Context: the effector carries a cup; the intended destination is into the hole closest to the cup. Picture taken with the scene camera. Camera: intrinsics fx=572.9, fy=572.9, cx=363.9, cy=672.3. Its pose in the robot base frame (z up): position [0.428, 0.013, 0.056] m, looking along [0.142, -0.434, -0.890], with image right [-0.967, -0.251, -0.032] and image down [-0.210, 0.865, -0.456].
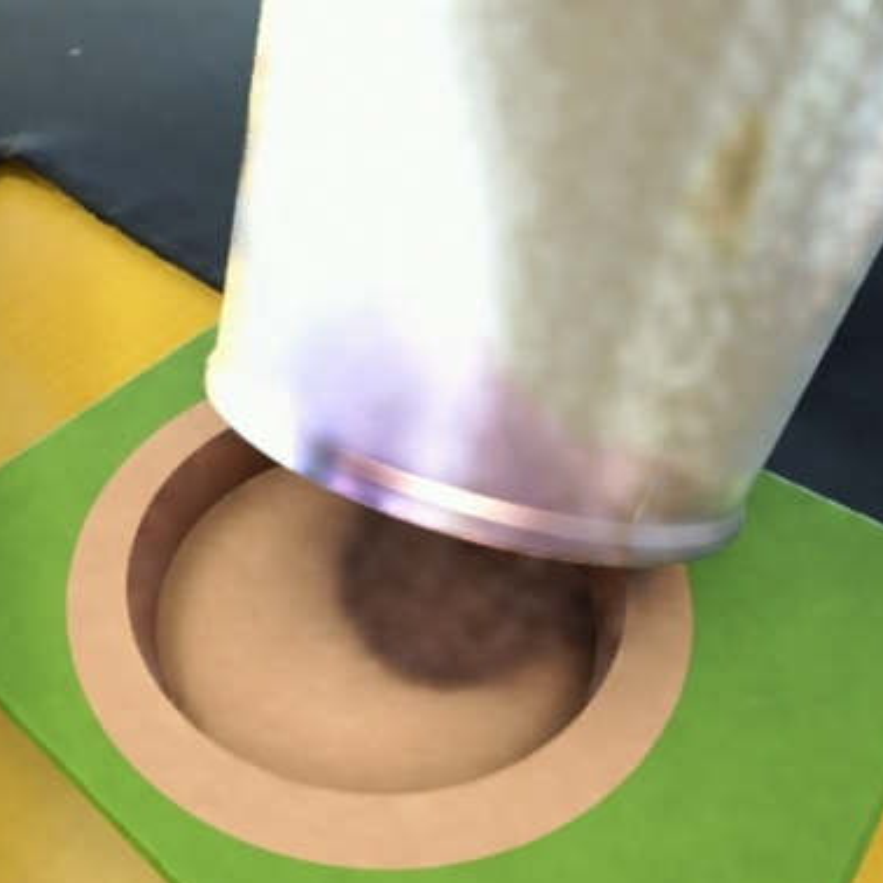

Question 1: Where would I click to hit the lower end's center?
(467, 432)
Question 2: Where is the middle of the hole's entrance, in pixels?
(371, 554)
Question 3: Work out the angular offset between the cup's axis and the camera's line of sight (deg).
75°
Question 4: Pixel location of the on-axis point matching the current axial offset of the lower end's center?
(368, 481)
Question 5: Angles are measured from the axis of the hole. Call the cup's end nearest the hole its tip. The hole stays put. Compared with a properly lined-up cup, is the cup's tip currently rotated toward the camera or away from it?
The tip is rotated 24° toward the camera.
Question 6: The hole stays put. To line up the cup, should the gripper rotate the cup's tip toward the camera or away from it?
Rotate the tip 24° away from the camera.
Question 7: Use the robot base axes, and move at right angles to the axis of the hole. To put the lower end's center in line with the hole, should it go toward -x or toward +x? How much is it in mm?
+x, 10.2 mm
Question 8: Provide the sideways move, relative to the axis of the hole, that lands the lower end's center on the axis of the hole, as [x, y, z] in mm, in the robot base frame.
[10.2, 11.0, 0.0]
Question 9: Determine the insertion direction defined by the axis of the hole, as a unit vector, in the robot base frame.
[0.00, 0.00, -1.00]
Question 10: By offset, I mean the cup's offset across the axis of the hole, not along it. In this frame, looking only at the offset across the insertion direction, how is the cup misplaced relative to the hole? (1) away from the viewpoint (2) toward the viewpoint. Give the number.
1
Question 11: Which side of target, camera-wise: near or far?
Far.
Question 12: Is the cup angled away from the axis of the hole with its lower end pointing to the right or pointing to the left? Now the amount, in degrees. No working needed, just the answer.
left, 11°
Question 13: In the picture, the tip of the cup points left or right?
left
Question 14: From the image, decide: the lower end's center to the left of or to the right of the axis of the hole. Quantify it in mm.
right, 11.9 mm
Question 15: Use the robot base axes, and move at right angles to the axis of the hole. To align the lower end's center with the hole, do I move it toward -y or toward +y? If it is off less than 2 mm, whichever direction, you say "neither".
+y
